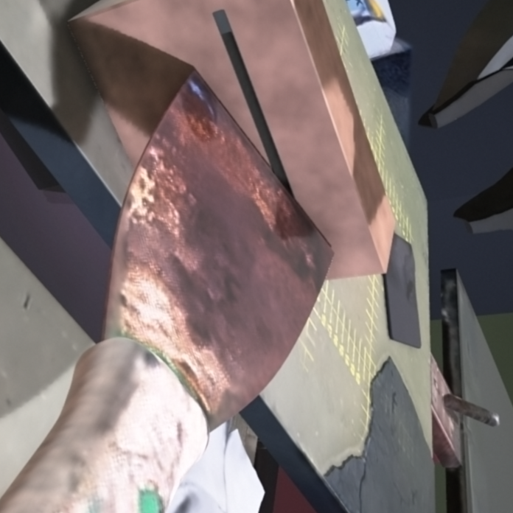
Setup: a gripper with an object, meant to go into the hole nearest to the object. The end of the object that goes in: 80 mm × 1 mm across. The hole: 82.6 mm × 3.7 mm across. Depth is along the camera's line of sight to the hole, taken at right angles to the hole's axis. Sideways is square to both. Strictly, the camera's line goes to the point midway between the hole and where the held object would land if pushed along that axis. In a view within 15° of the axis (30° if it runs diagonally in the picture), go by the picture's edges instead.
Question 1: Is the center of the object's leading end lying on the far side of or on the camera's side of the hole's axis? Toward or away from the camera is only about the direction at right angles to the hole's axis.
far side

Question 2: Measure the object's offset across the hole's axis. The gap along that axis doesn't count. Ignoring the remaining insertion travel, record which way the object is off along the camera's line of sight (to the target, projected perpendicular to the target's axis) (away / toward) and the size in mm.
Away, 6 mm

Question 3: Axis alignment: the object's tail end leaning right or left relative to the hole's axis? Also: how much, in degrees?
0 degrees

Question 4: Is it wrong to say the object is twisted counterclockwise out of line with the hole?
No

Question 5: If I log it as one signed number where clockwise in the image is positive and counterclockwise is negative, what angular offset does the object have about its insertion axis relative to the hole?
-17°

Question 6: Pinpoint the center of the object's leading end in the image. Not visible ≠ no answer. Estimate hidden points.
[266, 164]

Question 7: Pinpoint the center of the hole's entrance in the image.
[269, 146]

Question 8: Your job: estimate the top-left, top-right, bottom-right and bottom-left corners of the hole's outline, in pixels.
[221, 34], [231, 31], [313, 247], [303, 248]

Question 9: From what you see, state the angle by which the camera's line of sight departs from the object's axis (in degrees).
31 degrees

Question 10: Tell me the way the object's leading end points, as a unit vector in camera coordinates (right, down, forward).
[0.34, -0.46, 0.82]

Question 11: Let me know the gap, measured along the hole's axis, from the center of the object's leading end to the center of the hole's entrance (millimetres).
2 mm

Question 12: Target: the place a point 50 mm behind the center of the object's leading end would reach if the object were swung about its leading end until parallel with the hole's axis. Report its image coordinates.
[223, 247]
